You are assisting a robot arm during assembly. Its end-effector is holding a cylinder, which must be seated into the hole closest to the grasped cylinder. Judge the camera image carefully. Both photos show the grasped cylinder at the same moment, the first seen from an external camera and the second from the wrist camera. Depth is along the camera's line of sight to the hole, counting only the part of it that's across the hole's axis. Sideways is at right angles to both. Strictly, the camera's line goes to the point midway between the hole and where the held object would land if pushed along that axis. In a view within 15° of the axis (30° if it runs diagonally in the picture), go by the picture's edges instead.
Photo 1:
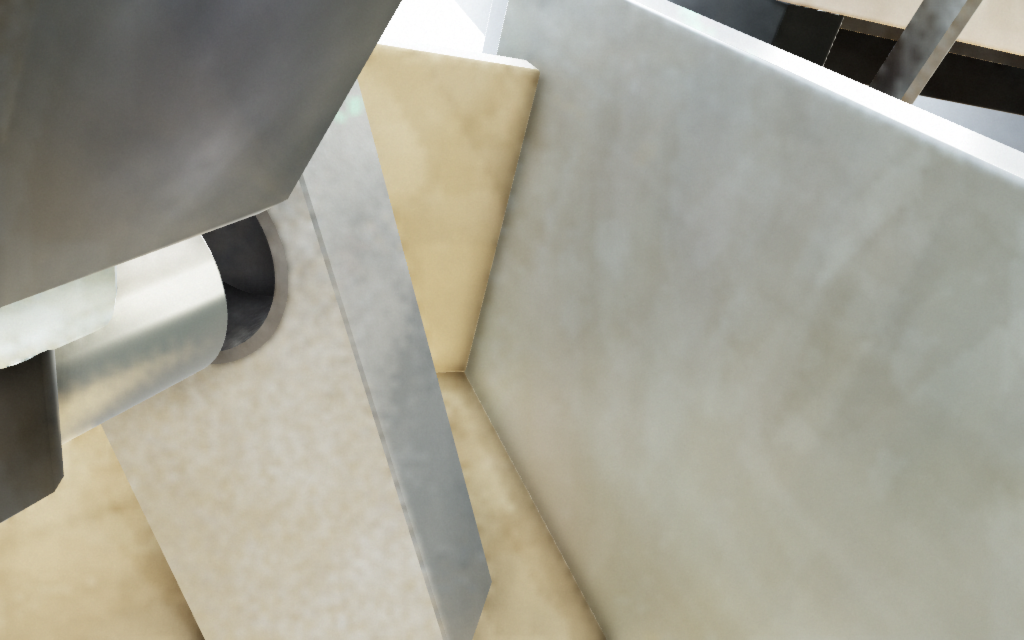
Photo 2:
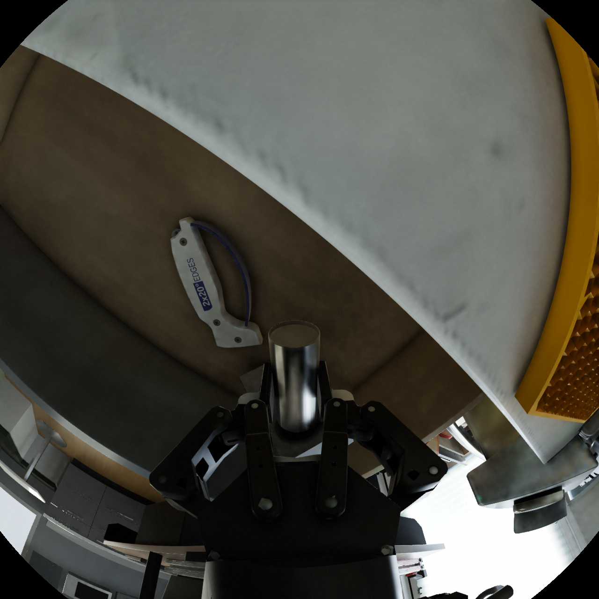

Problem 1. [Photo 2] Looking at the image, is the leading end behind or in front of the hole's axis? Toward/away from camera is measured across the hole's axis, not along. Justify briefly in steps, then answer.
Photo 2: leading end at [297, 416], hole at [298, 422]
Photo 1: leading end at [150, 279], hole at [173, 255]
Let g be the gap along the axis, d the offset away from photo 2's camera, and s the offset to the right in photo 2
s ≈ 0.9 mm
In photo 2 it looks 4.7 mm out along the axis: 0.63 g + 0.77 d = 4.7
In photo 1 it looks 1.3 mm across the axis (down is positive): 0.89 d - 0.45 s = 1.3
Solving: g = 5.1 mm, d = 1.9 mm
So: behind

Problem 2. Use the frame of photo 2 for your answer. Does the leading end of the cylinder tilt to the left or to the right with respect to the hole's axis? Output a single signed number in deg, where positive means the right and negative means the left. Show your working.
Leading end at [297, 416]
50 mm back along its center line: [295, 368]
If it were straight, that would be at [277, 371]
The difference has a component of 18.0 px to the right
At about 1.52 px/mm, that's 18.0 / 1.52 = 11.8 mm
Its tail end leans asin(11.8 / 50) = 14° that way, so its leading end points to the left
So: -14
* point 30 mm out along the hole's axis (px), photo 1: [21, 345]
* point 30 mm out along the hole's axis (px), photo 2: [287, 398]
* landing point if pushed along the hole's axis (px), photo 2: [298, 420]
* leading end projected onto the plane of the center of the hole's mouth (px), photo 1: [171, 266]

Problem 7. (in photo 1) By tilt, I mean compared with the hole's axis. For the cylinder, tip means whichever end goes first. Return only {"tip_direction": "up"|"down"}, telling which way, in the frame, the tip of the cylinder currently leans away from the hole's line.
{"tip_direction": "down"}

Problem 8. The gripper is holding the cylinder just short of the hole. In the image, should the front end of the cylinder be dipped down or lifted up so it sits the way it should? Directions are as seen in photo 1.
up

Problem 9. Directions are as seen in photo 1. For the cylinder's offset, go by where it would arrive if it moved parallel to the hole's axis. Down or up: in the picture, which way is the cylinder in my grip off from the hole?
down

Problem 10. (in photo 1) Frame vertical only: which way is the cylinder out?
Toward the bottom
